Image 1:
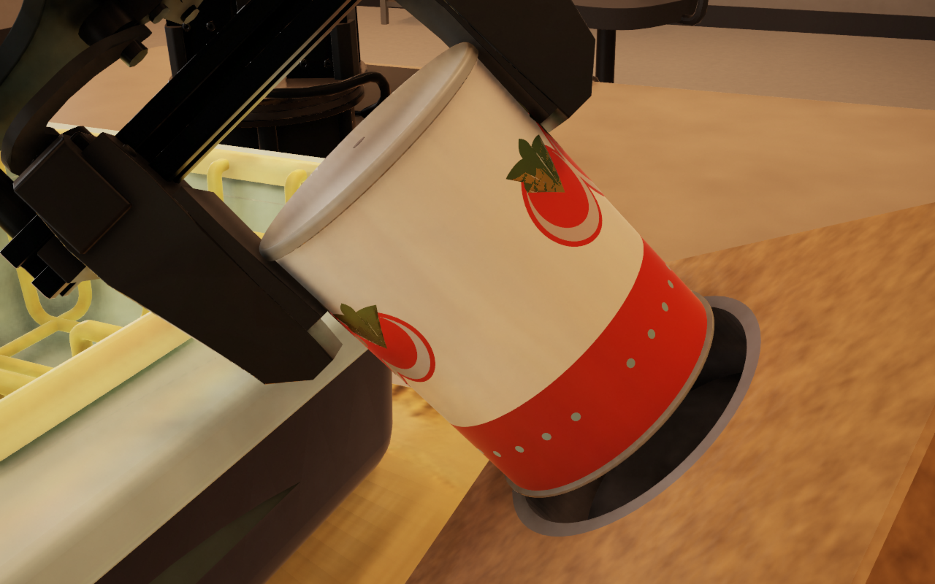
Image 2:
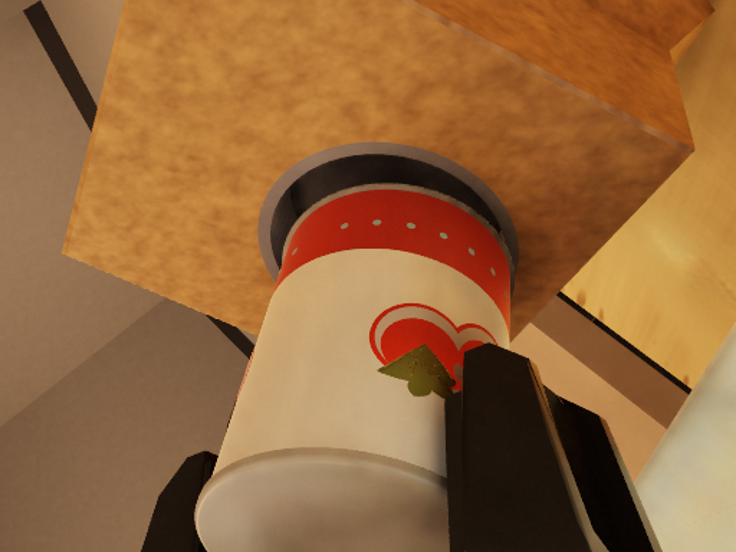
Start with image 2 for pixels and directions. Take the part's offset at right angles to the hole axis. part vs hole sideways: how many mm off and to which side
3 mm, right
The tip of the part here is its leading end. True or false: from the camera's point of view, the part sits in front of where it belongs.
False
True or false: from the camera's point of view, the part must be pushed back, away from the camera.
False
